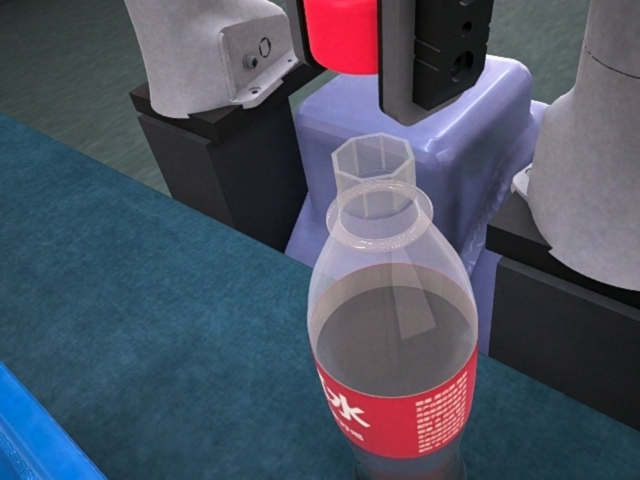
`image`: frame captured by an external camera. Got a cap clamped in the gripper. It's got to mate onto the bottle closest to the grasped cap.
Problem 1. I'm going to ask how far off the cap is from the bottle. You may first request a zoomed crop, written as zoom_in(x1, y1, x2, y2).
zoom_in(250, 0, 550, 300)
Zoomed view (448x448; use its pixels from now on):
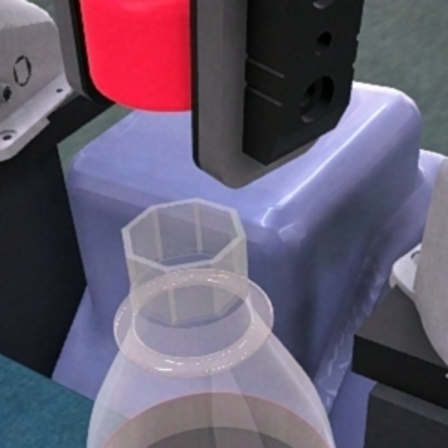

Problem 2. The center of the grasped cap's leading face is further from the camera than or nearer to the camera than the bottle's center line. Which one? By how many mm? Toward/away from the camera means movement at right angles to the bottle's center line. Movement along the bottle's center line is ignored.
0 mm

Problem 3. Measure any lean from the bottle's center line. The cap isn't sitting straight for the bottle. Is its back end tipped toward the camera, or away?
Toward

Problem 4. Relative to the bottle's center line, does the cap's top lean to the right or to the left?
Right

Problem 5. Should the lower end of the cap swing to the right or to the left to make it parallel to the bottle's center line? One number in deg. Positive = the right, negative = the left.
2
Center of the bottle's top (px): [181, 232]
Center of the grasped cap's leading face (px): [181, 70]
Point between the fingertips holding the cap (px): [187, 81]
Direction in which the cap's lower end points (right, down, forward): [0.12, 0.69, 0.71]
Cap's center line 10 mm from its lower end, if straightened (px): [175, 7]
